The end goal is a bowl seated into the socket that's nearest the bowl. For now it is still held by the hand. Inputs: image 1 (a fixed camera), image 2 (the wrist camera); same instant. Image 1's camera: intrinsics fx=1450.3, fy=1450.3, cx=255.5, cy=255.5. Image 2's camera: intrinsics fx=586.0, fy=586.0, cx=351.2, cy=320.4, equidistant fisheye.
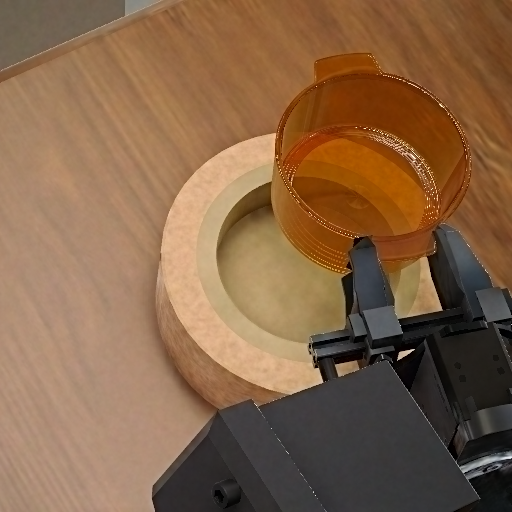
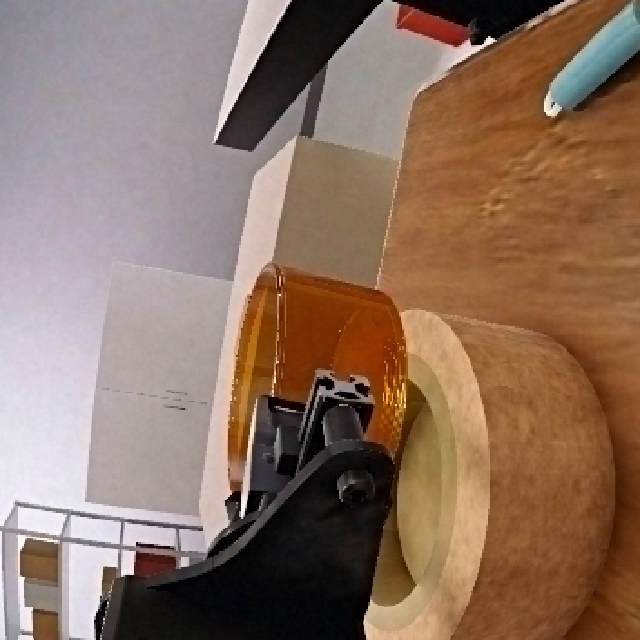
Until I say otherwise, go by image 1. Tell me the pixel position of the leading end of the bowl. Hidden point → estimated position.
(357, 199)

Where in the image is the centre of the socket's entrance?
(309, 257)

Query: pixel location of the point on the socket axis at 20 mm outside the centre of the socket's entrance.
(316, 237)

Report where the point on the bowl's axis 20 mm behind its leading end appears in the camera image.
(365, 176)

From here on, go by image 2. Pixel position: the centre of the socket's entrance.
(384, 491)

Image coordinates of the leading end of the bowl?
(361, 399)

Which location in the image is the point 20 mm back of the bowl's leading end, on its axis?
(306, 392)

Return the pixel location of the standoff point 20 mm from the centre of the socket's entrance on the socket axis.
(331, 487)

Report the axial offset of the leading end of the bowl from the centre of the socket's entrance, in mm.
12

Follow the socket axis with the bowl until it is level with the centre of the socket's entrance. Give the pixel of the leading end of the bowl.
(391, 403)

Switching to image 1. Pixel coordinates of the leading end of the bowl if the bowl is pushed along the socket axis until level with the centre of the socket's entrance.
(352, 211)

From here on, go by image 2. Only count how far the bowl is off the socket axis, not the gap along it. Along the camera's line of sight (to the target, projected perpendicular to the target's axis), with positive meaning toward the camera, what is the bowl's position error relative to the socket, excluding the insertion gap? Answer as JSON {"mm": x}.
{"mm": -1}

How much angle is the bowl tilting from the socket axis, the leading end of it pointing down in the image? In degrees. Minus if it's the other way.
0

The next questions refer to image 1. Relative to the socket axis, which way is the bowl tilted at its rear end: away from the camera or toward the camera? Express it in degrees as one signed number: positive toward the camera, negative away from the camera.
0

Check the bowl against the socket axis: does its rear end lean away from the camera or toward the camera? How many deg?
0°
